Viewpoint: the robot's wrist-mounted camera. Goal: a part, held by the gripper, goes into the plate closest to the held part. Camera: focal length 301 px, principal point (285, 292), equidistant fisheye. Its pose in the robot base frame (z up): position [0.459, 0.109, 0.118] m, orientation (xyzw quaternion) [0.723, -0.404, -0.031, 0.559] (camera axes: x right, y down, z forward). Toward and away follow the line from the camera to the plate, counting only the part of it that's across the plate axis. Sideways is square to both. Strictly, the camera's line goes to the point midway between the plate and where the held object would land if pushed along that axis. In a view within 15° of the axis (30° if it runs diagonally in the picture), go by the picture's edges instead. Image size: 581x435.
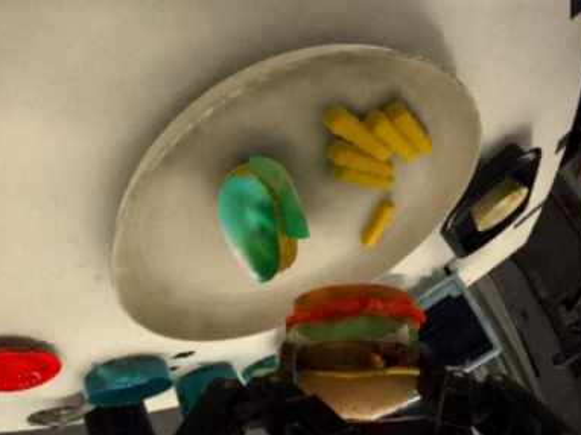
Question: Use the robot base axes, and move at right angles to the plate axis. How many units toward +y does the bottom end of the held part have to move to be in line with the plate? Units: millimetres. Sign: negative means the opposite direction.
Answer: -2.7
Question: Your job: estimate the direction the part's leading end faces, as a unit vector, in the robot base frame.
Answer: [0.39, -0.22, -0.90]
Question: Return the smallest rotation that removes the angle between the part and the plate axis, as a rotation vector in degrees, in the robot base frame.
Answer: [13, 23, 0]
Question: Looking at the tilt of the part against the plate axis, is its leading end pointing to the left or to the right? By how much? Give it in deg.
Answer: 26° right
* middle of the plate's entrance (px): (325, 248)
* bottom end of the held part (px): (352, 302)
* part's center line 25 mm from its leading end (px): (354, 346)
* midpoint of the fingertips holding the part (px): (352, 353)
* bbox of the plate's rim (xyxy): [114, 55, 478, 340]
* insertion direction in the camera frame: [-0.41, -0.83, 0.37]
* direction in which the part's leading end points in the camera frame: [0.03, -0.95, 0.31]
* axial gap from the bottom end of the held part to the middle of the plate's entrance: 39.0 mm
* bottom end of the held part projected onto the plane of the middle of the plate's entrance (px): (322, 249)
